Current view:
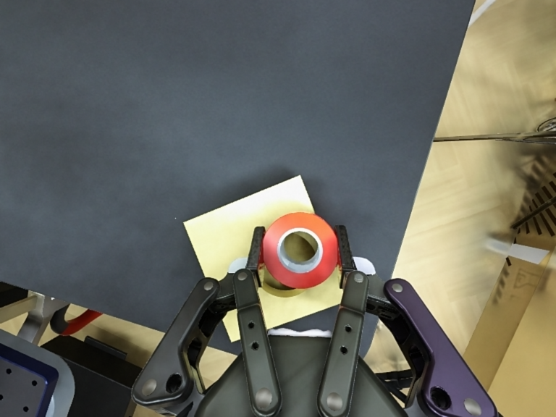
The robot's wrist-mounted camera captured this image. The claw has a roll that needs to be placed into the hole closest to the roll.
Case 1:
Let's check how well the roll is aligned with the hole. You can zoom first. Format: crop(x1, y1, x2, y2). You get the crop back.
crop(220, 140, 400, 320)
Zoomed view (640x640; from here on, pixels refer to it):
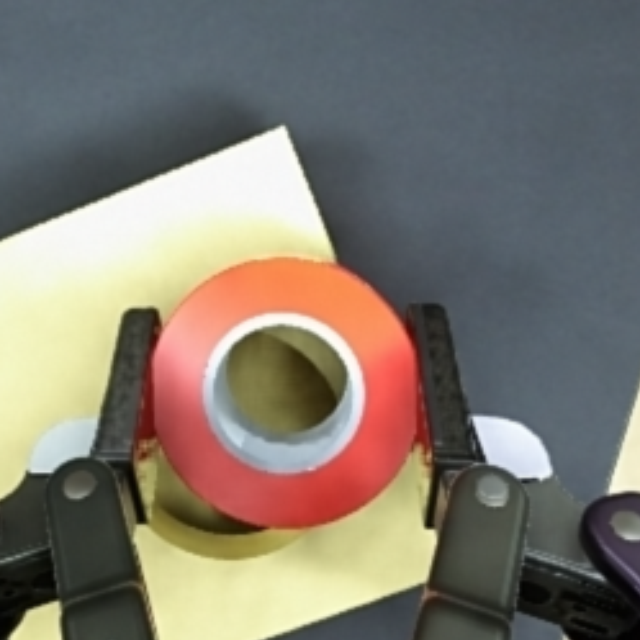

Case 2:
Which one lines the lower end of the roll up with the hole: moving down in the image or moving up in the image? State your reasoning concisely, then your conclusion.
Leading end at (286, 372), hole at (227, 443)
Gap along the axis ≈ 3.4 mm
Pushed straight in, it lands at (286, 369)
Its miss has a component of 75.4 px up in the image
Scale that way ≈ 4.47 px/mm
Offset = 75.4 / 4.47 = 16.9 mm
Answer: down

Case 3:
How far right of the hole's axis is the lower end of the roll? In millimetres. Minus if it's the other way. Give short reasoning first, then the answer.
Leading end at (286, 372), hole at (227, 443)
Gap along the axis ≈ 3.4 mm
Pushed straight in, it lands at (286, 369)
Its miss has a component of 58.6 px right
Scale that way ≈ 4.51 px/mm
Offset = 58.6 / 4.51 = 13.0 mm
Answer: +13.0

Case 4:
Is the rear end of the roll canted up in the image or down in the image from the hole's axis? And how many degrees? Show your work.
Leading end at (286, 372)
20 mm back along its center line: (283, 389)
If it were straight, that would be at (289, 391)
The difference has a component of 2.3 px up in the image
At about 5.14 px/mm, that's 2.3 / 5.14 = 0.4 mm
Its rear end leans asin(0.4 / 20) = 1° that way, so its leading end points down in the image
Answer: 1° up

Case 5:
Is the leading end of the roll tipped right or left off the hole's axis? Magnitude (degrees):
4° right
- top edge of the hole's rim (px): (227, 326)
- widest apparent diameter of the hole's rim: 237 px
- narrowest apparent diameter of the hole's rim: 231 px
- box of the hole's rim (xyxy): [111, 326, 346, 560]
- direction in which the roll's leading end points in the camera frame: [0.13, -0.01, 0.99]
